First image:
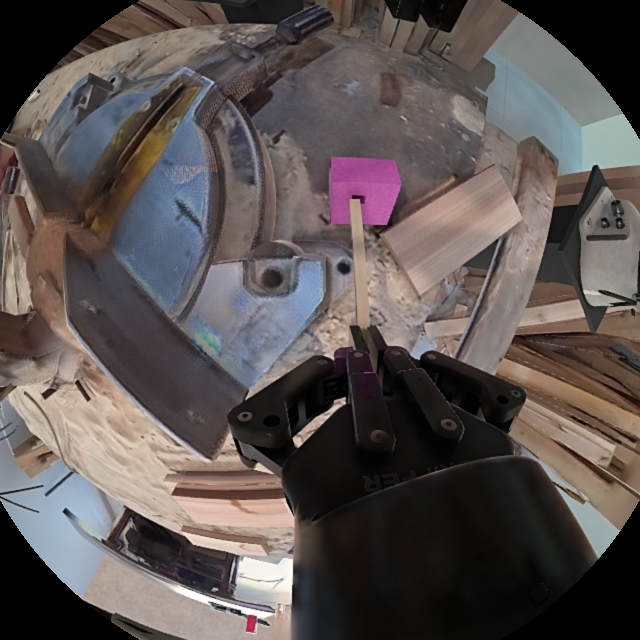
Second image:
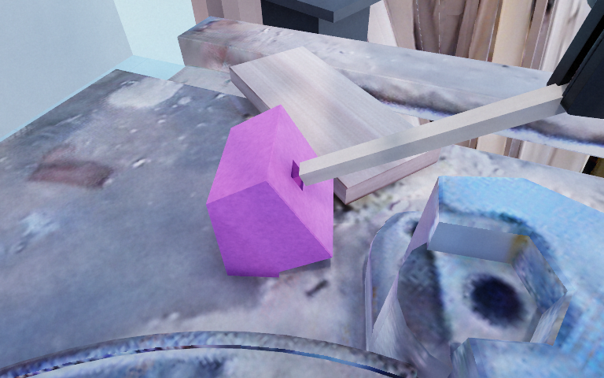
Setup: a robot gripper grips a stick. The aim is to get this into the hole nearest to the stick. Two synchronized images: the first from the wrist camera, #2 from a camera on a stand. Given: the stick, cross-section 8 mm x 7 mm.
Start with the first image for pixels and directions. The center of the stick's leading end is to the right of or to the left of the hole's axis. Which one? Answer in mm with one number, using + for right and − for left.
-3.7

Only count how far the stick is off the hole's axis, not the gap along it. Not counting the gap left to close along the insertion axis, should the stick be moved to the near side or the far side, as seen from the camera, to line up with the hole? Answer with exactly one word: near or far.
far

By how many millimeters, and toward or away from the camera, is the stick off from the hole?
3.4 mm toward the camera.

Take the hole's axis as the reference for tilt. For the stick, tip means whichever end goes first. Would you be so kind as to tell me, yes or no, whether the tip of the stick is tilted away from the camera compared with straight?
No

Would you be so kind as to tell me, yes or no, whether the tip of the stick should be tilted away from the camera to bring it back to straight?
Yes
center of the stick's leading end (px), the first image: (354, 201)
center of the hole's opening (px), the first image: (358, 199)
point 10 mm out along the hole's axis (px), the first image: (359, 208)
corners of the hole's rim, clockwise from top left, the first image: (352, 195), (366, 195), (364, 203), (351, 203)
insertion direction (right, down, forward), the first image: [-0.01, -0.97, 0.24]
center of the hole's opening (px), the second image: (297, 175)
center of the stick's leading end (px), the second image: (302, 174)
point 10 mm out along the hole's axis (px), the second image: (317, 167)
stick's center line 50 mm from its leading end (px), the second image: (419, 139)
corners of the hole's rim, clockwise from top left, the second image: (292, 159), (304, 174), (302, 191), (290, 176)
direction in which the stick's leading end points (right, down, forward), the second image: [-0.91, 0.26, 0.33]
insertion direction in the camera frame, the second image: [-0.86, 0.32, 0.40]
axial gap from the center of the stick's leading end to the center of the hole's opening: 4.5 mm
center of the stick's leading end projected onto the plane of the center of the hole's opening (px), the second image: (293, 177)
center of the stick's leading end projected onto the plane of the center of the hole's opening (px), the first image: (353, 197)
